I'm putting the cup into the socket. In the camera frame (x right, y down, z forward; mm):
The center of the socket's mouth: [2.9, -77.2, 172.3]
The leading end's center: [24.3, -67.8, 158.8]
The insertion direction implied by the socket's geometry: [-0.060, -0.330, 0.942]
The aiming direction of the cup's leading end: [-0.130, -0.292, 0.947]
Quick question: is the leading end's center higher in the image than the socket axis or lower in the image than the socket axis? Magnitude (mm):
Lower, 4.3 mm
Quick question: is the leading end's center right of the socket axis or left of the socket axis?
Right
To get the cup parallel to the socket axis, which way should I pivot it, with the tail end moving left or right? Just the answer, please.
Left
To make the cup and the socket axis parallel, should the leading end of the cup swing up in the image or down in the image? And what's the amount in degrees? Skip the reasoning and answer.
Up, 2.1°
